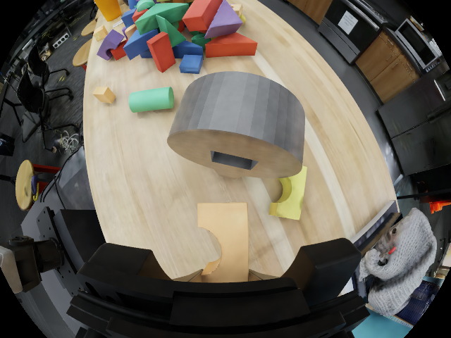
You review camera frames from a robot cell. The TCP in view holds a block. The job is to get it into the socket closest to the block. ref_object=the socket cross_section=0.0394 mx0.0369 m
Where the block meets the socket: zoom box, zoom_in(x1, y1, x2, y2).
zoom_in(120, 80, 350, 310)
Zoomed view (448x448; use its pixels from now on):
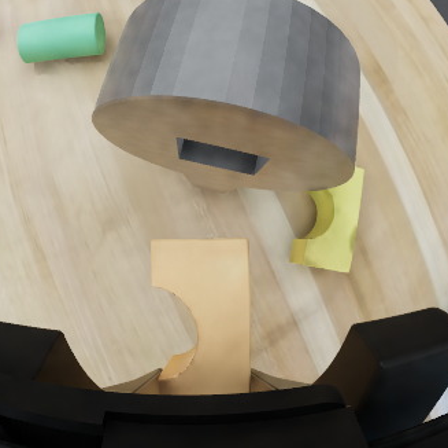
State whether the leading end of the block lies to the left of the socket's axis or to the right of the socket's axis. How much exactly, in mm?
Right, 0.3 mm
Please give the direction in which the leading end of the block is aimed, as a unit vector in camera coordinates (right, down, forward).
[-0.02, -0.98, 0.21]
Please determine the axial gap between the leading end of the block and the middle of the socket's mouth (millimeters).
37.0 mm
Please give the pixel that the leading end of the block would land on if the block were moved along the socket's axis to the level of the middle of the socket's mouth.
(220, 158)
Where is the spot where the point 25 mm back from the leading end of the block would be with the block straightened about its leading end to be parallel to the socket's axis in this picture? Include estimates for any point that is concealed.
(190, 294)
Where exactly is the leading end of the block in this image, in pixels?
(202, 239)
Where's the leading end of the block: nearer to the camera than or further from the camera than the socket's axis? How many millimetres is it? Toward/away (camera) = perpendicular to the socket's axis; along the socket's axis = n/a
Hard to tell from this view: probably between 3.0 mm nearer and 8.0 mm further. A closer look or another angle would help.
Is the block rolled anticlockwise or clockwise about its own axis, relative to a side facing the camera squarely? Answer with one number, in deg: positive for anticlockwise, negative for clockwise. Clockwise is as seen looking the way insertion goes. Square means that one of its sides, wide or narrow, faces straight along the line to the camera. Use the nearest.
5
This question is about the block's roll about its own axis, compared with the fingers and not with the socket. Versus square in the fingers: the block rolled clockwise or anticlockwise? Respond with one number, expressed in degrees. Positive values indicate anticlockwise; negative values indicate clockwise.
6
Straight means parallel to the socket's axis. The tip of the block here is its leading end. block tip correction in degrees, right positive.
13
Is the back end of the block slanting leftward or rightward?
It slants rightward.
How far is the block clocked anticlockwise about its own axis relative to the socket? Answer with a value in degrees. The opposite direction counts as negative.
7
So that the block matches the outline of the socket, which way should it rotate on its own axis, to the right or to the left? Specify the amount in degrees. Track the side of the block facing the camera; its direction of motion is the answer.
Right, 7 deg
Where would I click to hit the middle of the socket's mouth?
(219, 158)
